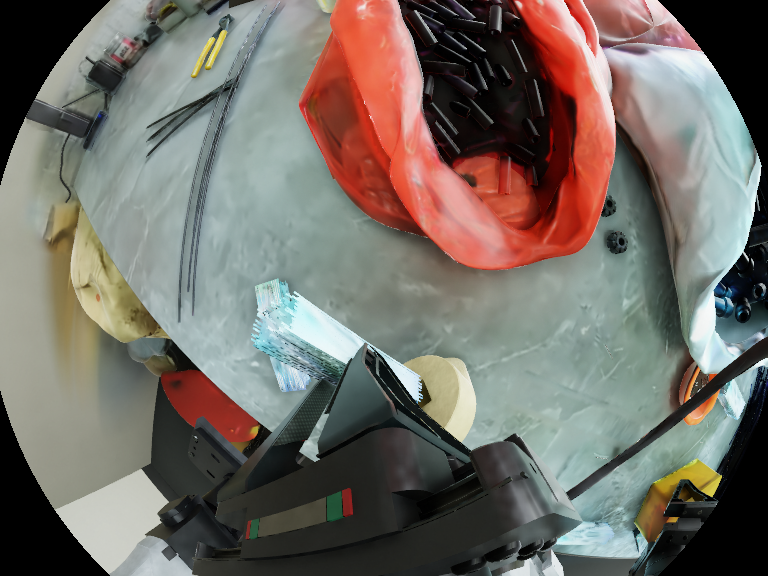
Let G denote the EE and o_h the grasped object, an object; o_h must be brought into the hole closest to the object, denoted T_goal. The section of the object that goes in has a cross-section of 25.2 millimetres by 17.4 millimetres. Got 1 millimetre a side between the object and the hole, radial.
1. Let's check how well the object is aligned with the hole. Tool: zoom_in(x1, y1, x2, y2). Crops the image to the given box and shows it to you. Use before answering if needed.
zoom_in(270, 290, 450, 470)
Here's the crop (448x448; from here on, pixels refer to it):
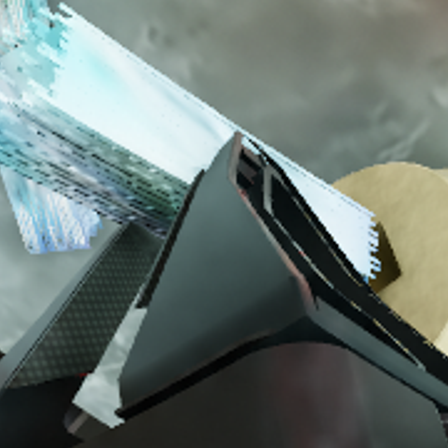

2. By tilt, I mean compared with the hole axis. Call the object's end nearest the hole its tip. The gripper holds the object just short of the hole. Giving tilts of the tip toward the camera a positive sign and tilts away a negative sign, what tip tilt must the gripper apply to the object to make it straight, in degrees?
+13°

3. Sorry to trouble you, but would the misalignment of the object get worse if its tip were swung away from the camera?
Yes

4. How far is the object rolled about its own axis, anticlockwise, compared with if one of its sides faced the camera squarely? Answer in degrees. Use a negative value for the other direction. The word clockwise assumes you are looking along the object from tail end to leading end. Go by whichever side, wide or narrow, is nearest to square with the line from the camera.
+34

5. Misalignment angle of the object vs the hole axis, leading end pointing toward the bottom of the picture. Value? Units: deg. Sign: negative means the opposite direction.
-6

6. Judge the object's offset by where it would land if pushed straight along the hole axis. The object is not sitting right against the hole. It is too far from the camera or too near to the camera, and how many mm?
Too far from the camera, by 4.4 mm.

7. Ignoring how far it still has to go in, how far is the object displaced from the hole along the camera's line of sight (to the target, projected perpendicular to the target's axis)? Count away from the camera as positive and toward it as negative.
+4.4 mm

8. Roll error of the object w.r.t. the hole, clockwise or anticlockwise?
Clockwise

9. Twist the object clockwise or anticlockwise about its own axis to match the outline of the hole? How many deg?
Anticlockwise, 23°

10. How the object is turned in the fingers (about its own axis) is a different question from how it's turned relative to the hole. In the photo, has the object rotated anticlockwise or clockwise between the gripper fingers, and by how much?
It has rotated 22° clockwise between the fingers.

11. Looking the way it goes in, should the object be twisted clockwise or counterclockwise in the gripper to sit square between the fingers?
It should be twisted counterclockwise in the gripper.
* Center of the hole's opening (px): (347, 278)
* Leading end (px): (334, 259)
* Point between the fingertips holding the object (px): (209, 200)
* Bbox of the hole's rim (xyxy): [297, 220, 404, 336]
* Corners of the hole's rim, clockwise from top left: (297, 280), (380, 220), (404, 274), (312, 336)
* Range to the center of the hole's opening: 17.1 cm
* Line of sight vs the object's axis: 35°
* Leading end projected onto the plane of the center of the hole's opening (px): (342, 265)
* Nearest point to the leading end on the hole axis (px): (339, 272)
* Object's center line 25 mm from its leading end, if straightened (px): (268, 209)
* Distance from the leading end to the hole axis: 0.0047 m
